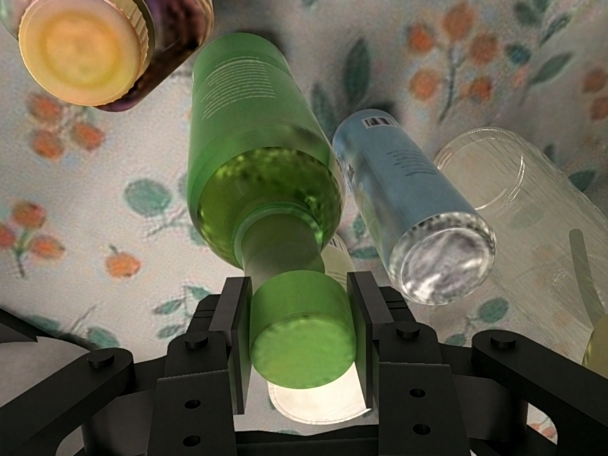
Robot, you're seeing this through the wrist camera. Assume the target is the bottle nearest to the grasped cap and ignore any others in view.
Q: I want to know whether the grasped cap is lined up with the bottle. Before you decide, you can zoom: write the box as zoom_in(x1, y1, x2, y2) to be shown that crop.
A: zoom_in(210, 220, 390, 400)
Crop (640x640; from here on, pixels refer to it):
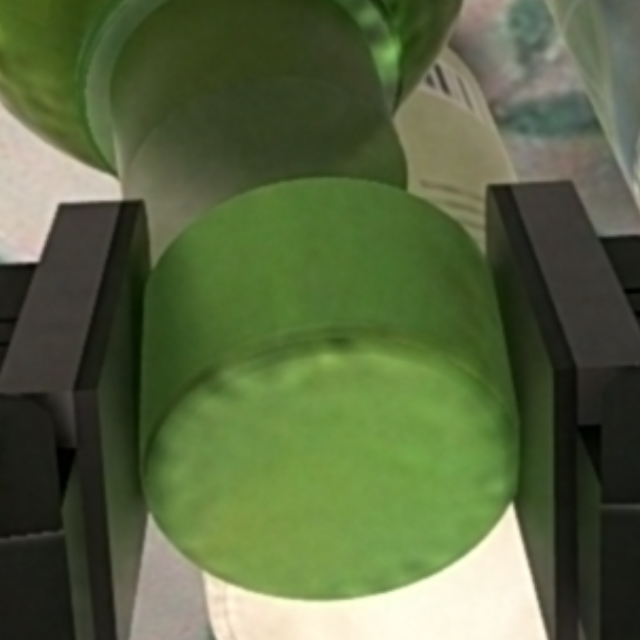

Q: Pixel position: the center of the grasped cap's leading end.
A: [319, 316]

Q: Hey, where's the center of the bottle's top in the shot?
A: [267, 195]

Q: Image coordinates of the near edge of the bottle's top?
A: [239, 79]

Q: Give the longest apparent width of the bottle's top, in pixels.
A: 288 px

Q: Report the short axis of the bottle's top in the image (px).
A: 225 px

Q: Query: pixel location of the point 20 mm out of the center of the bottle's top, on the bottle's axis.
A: [300, 343]

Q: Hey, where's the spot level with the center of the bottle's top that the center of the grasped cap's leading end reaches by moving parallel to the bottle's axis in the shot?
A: [286, 176]

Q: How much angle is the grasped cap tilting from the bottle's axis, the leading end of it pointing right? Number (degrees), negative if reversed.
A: +6

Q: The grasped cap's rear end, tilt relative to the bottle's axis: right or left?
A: left

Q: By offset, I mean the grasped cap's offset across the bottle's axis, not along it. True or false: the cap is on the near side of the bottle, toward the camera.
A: True

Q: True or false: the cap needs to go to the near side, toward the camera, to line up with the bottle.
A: False

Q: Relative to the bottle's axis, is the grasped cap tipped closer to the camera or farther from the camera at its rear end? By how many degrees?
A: 0°
